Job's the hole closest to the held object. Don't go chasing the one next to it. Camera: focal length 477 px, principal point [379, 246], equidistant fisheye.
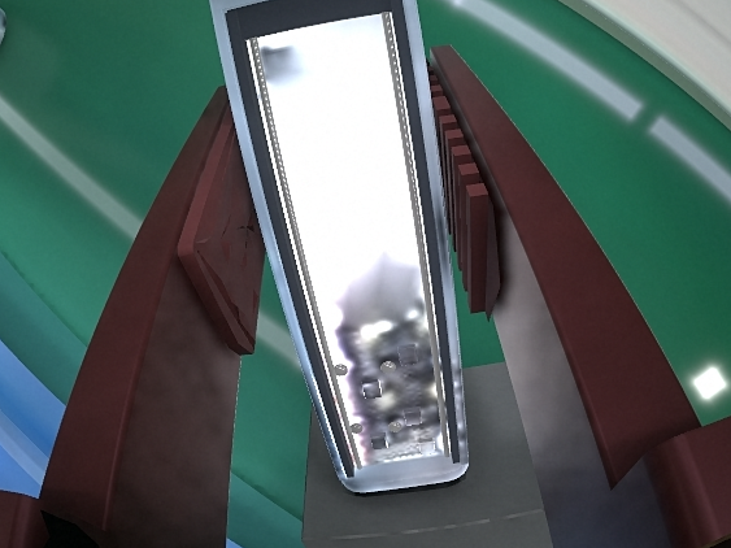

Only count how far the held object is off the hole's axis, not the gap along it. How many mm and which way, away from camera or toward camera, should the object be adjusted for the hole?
3.3 mm away from the camera.
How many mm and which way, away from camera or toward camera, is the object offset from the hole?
3.3 mm toward the camera.
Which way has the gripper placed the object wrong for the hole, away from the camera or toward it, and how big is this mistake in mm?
Toward the camera, 3.3 mm.
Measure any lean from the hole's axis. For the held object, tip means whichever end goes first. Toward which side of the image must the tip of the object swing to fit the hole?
Left
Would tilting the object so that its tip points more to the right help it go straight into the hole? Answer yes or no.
no
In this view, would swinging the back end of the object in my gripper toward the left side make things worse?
Yes
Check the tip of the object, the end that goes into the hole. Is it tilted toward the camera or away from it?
Toward the camera
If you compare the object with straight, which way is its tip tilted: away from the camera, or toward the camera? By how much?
Toward the camera, 6 degrees
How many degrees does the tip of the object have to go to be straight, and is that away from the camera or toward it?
6°, away from the camera
